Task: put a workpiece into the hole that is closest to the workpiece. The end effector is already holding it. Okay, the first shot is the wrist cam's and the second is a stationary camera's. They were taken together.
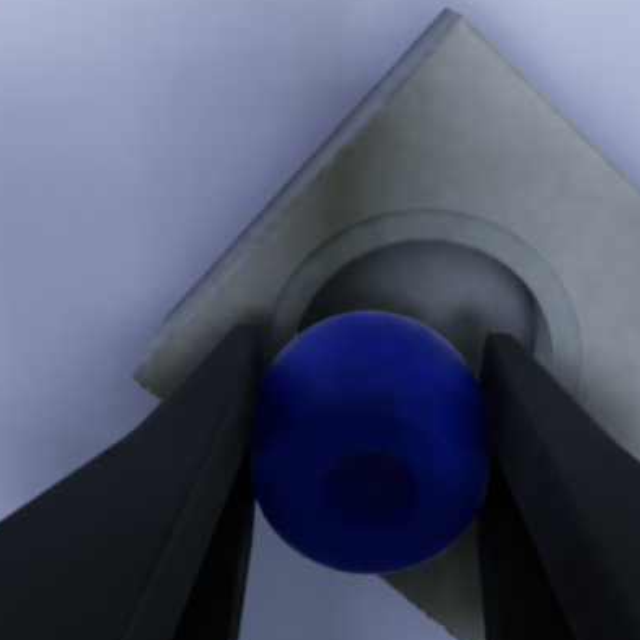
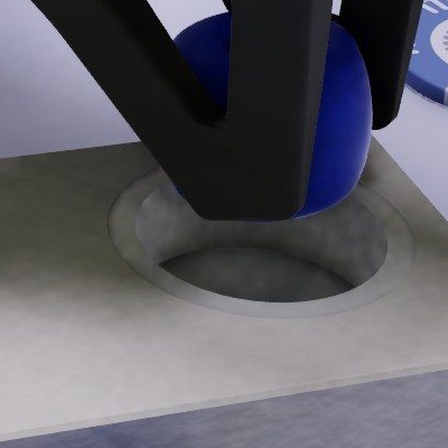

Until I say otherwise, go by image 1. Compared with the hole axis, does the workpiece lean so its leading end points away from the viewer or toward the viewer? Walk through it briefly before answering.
Leading end at (369, 393)
20 mm back along its center line: (369, 487)
If it were straight, that would be at (371, 464)
The difference has a component of 23.5 px away from the viewer
At about 8.3 px/mm, that's 23.5 / 8.3 = 2.8 mm
Its rear end leans asin(2.8 / 20) = 8° that way, so its leading end points toward the viewer
So: Toward
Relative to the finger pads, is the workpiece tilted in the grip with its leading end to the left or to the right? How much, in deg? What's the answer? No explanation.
0°
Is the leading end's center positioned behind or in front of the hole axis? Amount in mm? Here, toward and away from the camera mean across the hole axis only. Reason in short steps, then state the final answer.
Image 1: leading end at (369, 393), hole at (422, 364)
Image 2: leading end at (266, 185), hole at (261, 232)
Let g be the gap along the axis, d the offset away from image 1's camera, and s the offset to the right in image 1
s ≈ -7.0 mm
In image 1 it looks 2.5 mm out along the axis: 0.36 g + 0.93 d + 0.07 s = 2.5
In image 2 it looks 6.3 mm out along the axis: 0.86 g + 0.14 d - 0.5 s = 6.3
Solving: g = 2.9 mm, d = 2.1 mm
So: Behind, 2.1 mm
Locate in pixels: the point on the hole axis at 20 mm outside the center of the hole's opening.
(432, 430)
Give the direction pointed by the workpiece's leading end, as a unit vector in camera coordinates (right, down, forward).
[0.02, -0.46, 0.89]
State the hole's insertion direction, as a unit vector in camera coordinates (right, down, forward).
[0.01, -0.32, 0.95]
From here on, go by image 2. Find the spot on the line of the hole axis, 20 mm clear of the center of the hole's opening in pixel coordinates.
(276, 99)
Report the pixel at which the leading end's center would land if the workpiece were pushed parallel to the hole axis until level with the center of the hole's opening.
(264, 204)
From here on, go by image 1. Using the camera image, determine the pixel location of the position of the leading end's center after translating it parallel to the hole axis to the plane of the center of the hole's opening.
(368, 384)
